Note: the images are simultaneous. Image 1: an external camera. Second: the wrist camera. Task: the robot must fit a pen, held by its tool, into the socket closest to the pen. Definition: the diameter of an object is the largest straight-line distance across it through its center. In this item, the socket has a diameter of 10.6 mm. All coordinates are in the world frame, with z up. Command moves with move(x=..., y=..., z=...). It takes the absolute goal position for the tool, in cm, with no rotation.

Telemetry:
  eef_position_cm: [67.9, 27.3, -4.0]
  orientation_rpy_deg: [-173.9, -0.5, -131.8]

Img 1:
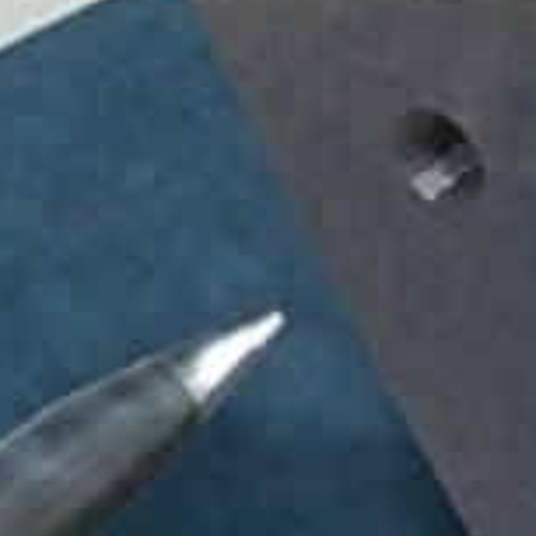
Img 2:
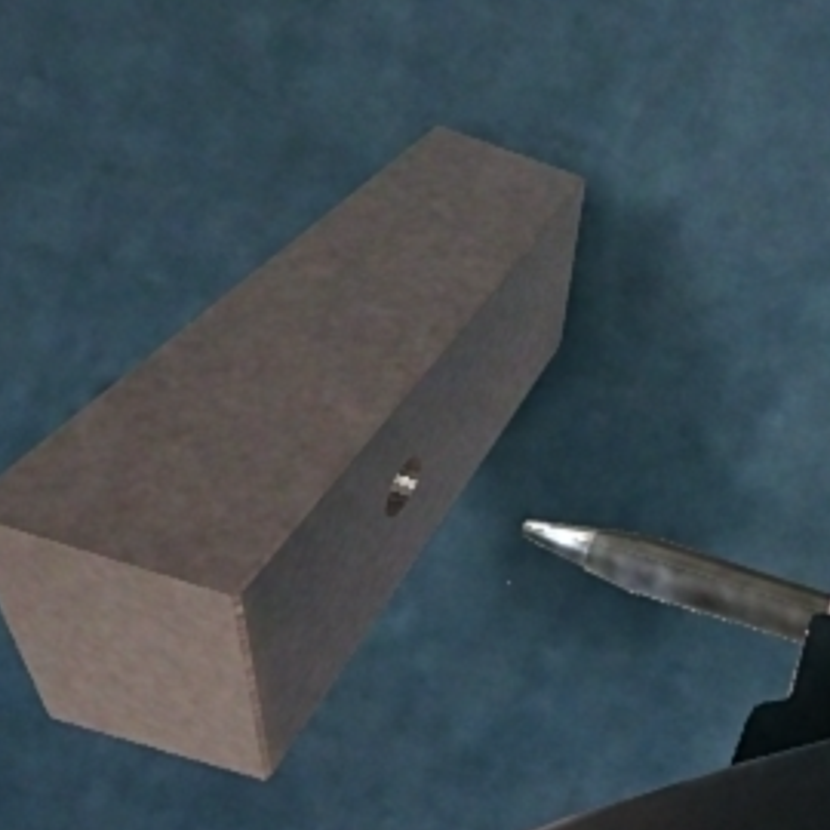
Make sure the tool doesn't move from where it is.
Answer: move(x=67.9, y=27.3, z=-4.0)
